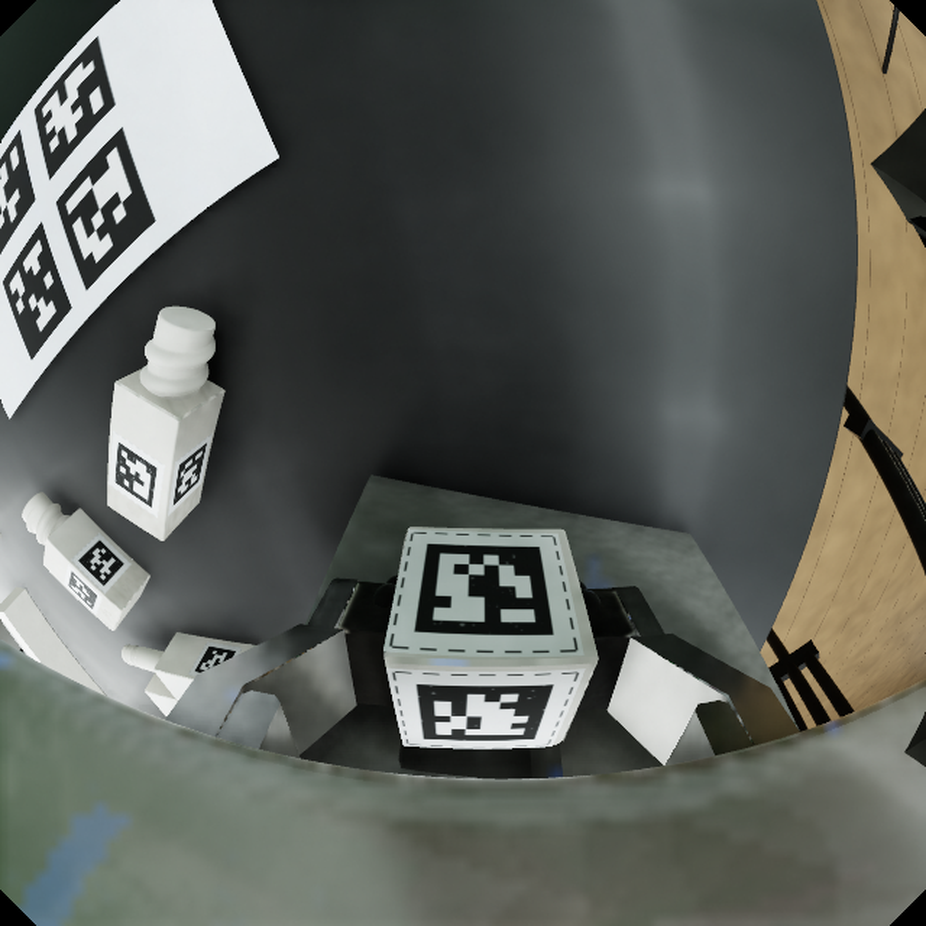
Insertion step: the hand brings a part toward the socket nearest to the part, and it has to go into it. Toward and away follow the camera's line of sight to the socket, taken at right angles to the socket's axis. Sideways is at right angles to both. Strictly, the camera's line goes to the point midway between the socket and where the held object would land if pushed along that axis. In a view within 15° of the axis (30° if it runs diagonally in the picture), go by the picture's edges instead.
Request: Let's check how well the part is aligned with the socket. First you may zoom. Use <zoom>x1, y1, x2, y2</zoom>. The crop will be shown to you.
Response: <zoom>380, 540, 690, 850</zoom>
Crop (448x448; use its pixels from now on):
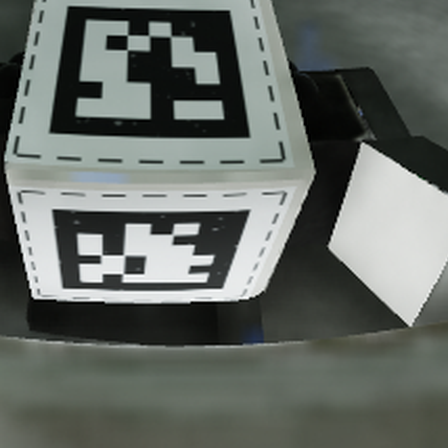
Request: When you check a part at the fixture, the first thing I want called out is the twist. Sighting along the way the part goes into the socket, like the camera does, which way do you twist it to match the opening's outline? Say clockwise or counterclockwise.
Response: clockwise
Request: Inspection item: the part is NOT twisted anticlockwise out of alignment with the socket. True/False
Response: False
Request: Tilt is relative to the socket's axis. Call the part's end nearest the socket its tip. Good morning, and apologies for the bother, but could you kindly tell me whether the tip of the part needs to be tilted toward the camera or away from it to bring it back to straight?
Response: Toward
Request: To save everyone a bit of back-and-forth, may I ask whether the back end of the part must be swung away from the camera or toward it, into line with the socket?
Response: Away
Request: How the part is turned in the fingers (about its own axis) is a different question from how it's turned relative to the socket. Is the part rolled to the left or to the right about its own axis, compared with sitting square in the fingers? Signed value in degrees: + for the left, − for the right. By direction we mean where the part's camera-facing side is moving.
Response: -1.5
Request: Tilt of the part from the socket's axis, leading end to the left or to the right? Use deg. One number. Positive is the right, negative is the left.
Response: 8.8
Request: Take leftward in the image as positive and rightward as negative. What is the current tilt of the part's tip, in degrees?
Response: -8.8°
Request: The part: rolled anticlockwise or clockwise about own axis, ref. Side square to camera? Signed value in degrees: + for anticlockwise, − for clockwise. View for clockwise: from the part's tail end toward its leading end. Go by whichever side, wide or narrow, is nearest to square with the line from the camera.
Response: 5.2
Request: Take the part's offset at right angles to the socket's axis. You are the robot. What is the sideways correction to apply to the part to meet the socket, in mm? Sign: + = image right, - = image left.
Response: +2.6 mm
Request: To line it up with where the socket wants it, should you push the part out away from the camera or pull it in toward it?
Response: Pull in
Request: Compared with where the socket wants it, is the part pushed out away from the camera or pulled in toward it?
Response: Pushed out
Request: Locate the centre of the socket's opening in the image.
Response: (149, 245)
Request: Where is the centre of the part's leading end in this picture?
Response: (145, 209)
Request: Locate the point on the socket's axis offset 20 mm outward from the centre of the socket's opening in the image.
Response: (188, 163)
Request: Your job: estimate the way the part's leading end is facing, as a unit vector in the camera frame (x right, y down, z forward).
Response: [-0.02, 0.87, 0.49]
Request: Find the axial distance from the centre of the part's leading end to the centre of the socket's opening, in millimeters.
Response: 3.9 mm
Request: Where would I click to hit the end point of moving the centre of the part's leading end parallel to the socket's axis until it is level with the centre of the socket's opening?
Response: (139, 223)
